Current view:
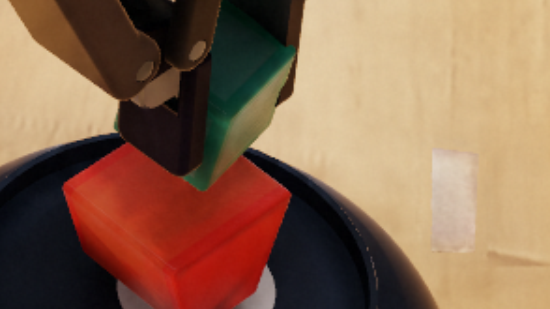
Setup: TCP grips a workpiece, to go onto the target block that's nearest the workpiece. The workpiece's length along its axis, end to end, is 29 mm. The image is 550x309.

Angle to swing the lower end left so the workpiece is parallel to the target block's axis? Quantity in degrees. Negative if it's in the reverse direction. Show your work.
Lower end at (191, 126)
20 mm back along its center line: (208, 74)
If it were straight, that would be at (198, 65)
The difference has a component of 11.0 px right
At about 4.36 px/mm, that's 11.0 / 4.36 = 2.5 mm
Its upper end leans asin(2.5 / 20) = 7° that way, so its lower end points left
Answer: -7
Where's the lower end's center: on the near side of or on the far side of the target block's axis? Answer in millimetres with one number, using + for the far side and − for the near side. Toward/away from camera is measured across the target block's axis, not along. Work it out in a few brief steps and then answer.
Lower end at (191, 126), target block at (177, 186)
Gap along the axis ≈ 14.5 mm
Pushed straight on, it lands at (187, 169)
Its miss has a component of 17.9 px to the far side
Scale that way ≈ 3.03 px/mm
Offset = 17.9 / 3.03 = 5.9 mm
Answer: 5.9
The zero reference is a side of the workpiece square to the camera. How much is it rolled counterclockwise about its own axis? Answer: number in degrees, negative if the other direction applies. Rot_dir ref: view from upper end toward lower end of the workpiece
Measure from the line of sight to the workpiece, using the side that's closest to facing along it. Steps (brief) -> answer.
Across its lower end, its midline runs from (145, 94) to (238, 159)
Square to the camera, that would run from (136, 109) to (247, 144)
So it's rolled about 22° clockwise
Answer: -22
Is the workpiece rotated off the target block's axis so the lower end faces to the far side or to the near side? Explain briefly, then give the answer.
Lower end at (191, 126)
20 mm back along its center line: (208, 74)
If it were straight, that would be at (198, 65)
The difference has a component of 7.4 px to the near side
At about 3.02 px/mm, that's 7.4 / 3.02 = 2.5 mm
Its upper end leans asin(2.5 / 20) = 7° that way, so its lower end points to the far side
Answer: far side
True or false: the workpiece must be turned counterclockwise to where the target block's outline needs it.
False
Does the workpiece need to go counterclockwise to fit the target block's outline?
No
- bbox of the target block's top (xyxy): [60, 105, 294, 273]
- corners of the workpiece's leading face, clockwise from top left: (109, 129), (180, 60), (272, 124), (203, 195)
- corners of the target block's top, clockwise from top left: (60, 182), (180, 105), (294, 191), (174, 273)
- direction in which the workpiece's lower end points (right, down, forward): [-0.18, 0.58, 0.79]
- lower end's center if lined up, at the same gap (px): (182, 143)
